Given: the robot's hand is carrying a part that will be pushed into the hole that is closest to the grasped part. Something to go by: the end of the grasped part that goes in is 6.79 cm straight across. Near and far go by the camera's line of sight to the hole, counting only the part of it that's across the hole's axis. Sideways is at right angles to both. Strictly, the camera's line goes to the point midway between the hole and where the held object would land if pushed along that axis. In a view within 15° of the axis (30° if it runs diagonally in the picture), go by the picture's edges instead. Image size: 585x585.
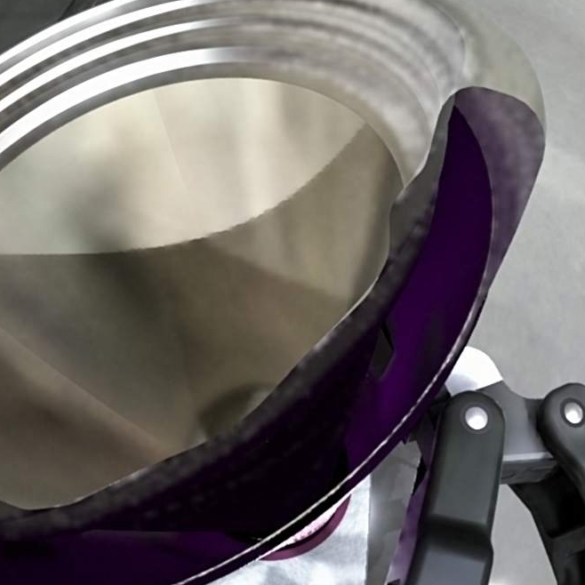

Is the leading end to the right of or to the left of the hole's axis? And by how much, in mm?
Right, 2 mm
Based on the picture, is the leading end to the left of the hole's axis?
No
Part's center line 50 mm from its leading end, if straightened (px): (246, 421)
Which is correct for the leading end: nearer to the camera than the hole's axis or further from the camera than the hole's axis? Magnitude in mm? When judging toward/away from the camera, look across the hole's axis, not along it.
Nearer, 3 mm
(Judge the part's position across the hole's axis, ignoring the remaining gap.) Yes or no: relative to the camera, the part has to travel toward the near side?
No
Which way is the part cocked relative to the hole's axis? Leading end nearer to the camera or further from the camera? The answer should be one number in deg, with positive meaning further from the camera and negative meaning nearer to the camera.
+4
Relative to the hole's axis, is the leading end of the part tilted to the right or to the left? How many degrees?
Right, 3°
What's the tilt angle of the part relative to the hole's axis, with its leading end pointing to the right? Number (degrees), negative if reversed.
+3
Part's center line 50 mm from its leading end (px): (243, 434)
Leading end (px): (268, 467)
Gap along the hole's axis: 28 mm
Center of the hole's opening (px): (270, 480)
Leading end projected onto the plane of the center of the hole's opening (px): (275, 484)
